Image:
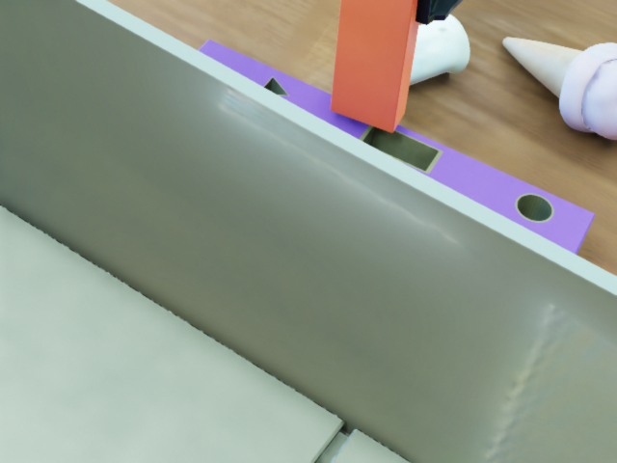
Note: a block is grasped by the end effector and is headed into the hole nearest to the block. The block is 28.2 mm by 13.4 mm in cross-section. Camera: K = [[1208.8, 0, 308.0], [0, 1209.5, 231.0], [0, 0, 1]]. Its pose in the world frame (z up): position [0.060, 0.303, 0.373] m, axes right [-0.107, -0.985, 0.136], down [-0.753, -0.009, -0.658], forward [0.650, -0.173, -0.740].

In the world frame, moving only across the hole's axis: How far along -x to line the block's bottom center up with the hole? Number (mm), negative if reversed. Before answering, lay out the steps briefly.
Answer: Move right ≈ 16.6 mm, along [-0.31, -0.95, 0.00]
Move farther from the camera ≈ -10.9 mm, along [0.95, -0.31, 0.00]
x: 16.6 × -0.31 + -10.9 × 0.95 = -15.5 mm
Answer: 15.5
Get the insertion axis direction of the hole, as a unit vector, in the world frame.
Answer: [0.00, 0.00, -1.00]
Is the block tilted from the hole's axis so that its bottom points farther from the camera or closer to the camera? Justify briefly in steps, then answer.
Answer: If it were straight, the block would be seen about 48° from end-on
It's seen about 46° from end-on
Its upper end leans 48 - 46 = 2° closer to the camera, so its bottom points farther from the camera
Answer: farther
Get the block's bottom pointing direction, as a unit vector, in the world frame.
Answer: [0.02, -0.08, -1.00]
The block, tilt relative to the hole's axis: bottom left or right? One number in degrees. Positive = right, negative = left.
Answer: 4
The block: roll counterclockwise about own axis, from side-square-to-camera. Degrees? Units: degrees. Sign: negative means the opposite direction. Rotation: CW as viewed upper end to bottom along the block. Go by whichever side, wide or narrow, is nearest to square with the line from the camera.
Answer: -18
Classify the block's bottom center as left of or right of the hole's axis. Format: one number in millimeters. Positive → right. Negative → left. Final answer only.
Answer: -16.6
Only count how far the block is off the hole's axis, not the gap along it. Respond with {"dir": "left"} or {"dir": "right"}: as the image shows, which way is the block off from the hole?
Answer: {"dir": "left"}
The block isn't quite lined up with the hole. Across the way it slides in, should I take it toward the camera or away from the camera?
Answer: toward
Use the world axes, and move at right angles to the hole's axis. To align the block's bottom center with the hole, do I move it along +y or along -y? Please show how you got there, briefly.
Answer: Move right ≈ 16.6 mm, along [-0.31, -0.95, 0.00]
Move farther from the camera ≈ -10.9 mm, along [0.95, -0.31, 0.00]
y: 16.6 × -0.95 + -10.9 × -0.31 = -12.4 mm
Answer: -y
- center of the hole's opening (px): (400, 146)
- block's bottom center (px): (367, 112)
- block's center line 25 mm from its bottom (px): (373, 67)
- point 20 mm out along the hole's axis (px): (410, 110)
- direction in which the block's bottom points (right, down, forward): [-0.05, 0.64, 0.77]
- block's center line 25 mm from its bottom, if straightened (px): (378, 66)
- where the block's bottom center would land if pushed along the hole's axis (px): (365, 119)
